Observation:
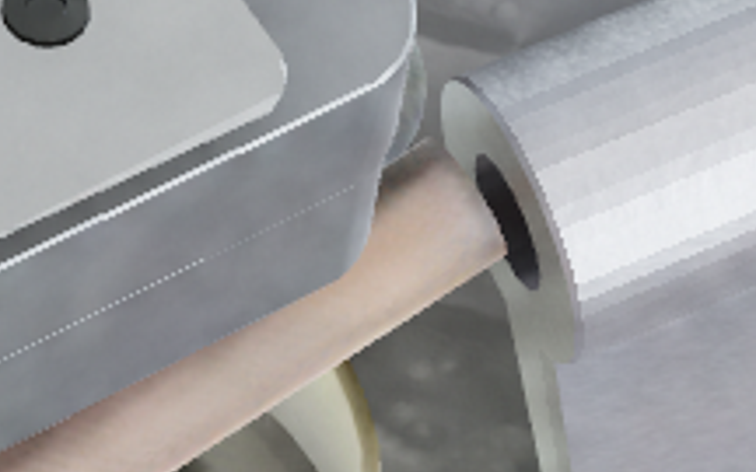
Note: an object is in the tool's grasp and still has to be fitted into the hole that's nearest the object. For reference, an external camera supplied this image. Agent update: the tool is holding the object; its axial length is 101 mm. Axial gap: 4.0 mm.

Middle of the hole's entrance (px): [507, 223]
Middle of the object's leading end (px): [466, 196]
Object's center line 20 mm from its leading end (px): [254, 333]
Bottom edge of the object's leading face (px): [504, 256]
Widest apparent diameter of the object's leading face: 141 px
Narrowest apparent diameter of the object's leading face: 26 px
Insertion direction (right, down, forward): [0.89, -0.38, 0.27]
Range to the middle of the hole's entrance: 37.2 cm
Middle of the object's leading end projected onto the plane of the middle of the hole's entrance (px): [511, 177]

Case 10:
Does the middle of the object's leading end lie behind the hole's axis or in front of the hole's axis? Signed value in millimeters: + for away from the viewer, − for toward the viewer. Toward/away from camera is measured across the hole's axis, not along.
-7.0

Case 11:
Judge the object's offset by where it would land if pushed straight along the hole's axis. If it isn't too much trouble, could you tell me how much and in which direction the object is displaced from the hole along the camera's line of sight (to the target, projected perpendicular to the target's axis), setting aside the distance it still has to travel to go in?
7.0 mm toward the camera

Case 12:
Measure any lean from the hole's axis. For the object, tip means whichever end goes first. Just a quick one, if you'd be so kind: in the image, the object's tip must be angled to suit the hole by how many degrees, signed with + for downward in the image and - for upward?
+10.5°

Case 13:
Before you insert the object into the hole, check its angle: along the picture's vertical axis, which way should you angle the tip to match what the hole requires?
Down

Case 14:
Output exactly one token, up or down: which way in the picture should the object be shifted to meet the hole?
down

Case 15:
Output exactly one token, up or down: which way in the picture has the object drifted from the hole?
up
